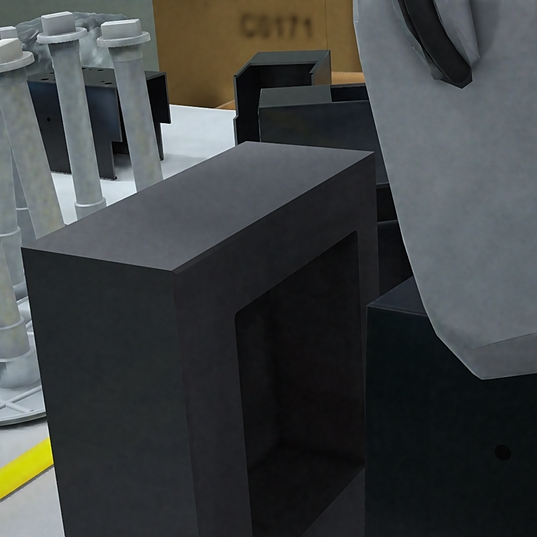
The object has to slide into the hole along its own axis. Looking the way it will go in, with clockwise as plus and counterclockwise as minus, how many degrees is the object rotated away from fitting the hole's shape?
+5°

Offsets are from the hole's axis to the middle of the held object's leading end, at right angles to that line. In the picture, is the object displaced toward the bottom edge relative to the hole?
No

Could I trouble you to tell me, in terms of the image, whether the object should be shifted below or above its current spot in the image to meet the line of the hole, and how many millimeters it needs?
Below, 5 mm

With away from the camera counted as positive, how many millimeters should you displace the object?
-4 mm
